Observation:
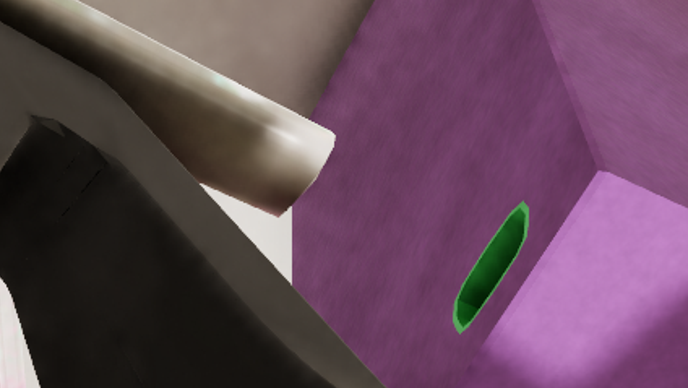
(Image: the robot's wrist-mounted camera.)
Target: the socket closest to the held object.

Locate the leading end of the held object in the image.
(315, 179)
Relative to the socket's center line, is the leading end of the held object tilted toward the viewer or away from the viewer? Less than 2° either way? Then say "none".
Away
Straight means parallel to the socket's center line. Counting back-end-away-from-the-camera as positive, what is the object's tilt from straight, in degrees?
-11 degrees
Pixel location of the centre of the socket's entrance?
(490, 267)
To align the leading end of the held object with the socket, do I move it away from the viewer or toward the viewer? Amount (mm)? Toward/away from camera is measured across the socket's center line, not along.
Away, 0.7 mm
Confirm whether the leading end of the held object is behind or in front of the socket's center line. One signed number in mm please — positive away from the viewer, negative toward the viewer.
-0.7
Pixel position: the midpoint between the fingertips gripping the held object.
(3, 57)
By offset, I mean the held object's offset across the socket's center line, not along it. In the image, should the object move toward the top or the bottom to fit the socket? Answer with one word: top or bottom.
bottom
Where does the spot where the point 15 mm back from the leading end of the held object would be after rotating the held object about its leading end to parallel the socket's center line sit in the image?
(121, 95)
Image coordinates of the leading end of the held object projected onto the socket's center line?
(308, 189)
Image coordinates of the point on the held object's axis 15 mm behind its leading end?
(129, 96)
